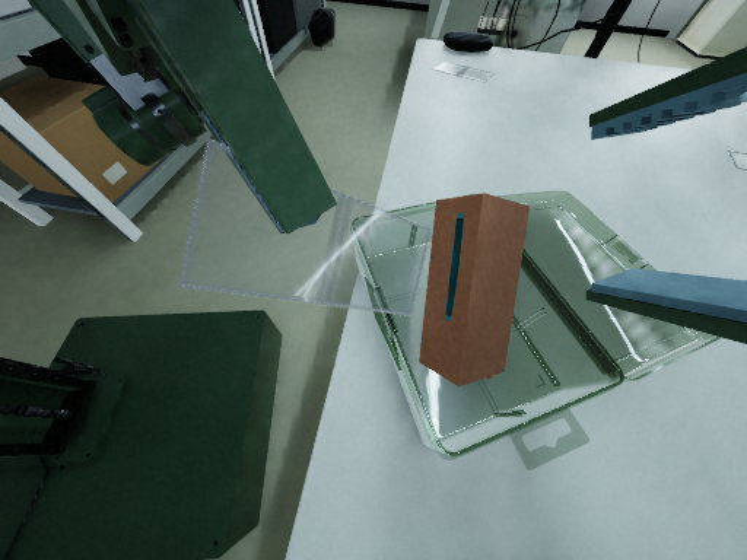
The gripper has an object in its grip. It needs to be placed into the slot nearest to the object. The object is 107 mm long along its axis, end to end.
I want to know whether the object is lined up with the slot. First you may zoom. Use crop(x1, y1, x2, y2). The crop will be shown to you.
crop(170, 90, 540, 460)
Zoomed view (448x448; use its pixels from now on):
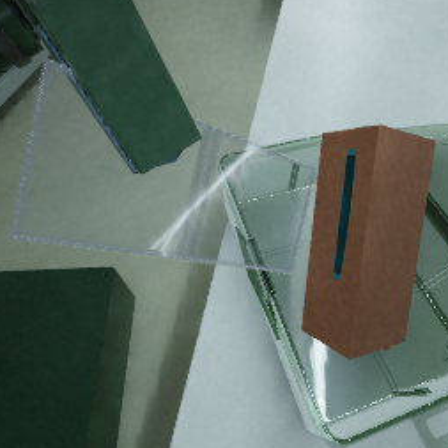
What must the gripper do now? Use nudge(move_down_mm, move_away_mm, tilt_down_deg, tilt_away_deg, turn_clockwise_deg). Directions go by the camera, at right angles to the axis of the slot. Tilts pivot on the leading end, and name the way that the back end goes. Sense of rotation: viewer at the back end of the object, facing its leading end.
nudge(-2.7, -13.9, 10, 1, 0)
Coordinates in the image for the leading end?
(303, 221)
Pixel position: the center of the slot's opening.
(344, 216)
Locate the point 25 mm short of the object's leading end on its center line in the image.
(261, 210)
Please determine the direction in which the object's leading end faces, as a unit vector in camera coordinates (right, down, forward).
[0.81, 0.17, 0.56]
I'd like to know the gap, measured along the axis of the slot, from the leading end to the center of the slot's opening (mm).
12
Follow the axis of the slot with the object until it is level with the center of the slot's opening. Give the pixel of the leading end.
(321, 221)
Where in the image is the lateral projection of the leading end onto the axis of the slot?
(326, 215)
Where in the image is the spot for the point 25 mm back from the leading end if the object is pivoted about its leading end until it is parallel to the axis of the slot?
(259, 220)
